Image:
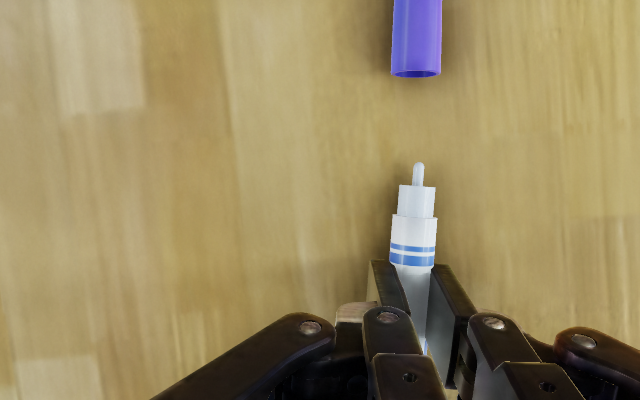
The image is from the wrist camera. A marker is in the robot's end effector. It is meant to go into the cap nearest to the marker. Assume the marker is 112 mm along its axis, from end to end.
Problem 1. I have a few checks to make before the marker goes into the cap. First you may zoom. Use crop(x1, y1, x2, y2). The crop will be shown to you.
crop(280, 30, 560, 310)
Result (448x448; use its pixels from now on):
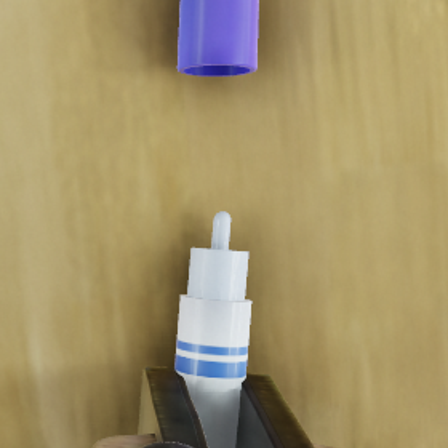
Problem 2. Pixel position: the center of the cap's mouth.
[216, 70]
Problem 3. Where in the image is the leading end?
[223, 211]
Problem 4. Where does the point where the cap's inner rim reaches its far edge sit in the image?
[216, 75]
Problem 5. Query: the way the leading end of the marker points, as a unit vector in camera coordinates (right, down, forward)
[0.07, -1.00, -0.05]
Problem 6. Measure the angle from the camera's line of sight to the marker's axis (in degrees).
87.9
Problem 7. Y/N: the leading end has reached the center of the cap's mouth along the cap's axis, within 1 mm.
no
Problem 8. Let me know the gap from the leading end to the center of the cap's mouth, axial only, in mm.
26.9
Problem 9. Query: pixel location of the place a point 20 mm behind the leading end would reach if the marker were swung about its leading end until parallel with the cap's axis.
[219, 311]
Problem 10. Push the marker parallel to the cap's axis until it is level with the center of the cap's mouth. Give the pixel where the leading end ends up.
[227, 73]
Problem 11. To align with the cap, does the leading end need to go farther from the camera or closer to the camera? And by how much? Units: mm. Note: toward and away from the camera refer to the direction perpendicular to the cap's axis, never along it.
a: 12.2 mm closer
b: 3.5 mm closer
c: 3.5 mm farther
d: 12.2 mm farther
b
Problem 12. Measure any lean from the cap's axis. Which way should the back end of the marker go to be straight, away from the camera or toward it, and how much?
Away from the camera, 2.4 degrees.
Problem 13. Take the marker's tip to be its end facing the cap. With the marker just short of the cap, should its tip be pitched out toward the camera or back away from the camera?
Out toward the camera
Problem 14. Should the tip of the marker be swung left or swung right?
It should be swung left.
